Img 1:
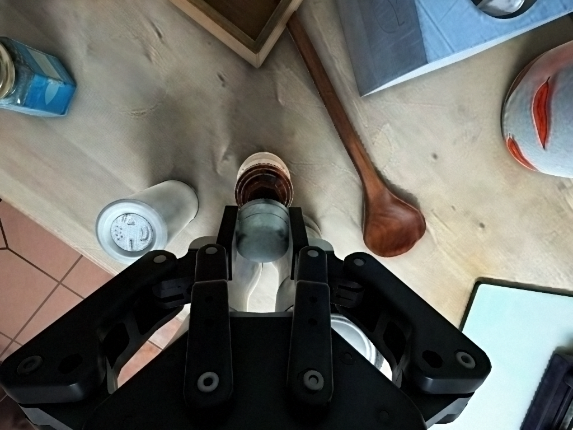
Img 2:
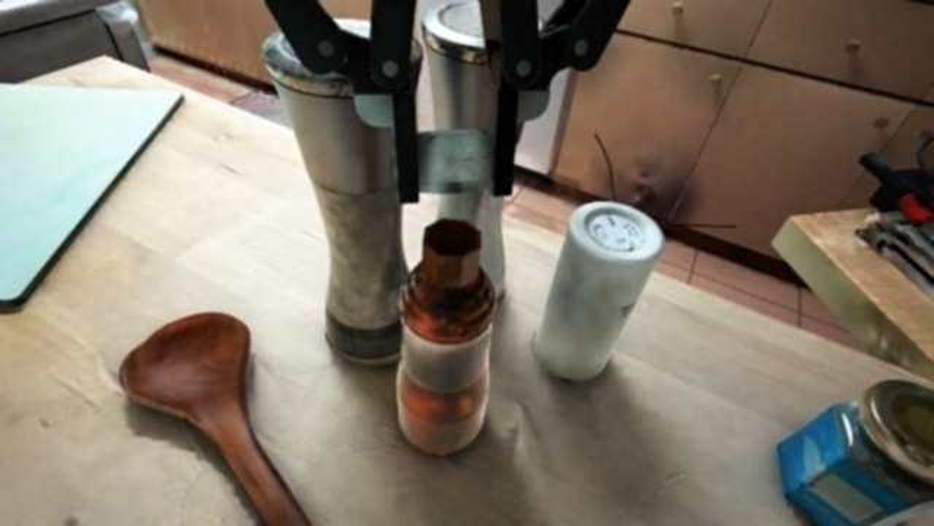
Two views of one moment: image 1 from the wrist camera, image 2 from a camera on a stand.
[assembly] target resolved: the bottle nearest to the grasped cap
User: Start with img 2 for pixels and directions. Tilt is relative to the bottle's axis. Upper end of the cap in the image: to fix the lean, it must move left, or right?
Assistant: right
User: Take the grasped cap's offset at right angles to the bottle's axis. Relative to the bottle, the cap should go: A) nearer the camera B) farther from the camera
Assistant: A
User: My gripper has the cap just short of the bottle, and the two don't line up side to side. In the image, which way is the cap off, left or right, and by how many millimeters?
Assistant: Left, 0.9 mm
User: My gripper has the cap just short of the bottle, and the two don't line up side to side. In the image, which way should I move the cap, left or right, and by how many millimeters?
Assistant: Right, 0.9 mm
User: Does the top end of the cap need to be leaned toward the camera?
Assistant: Yes
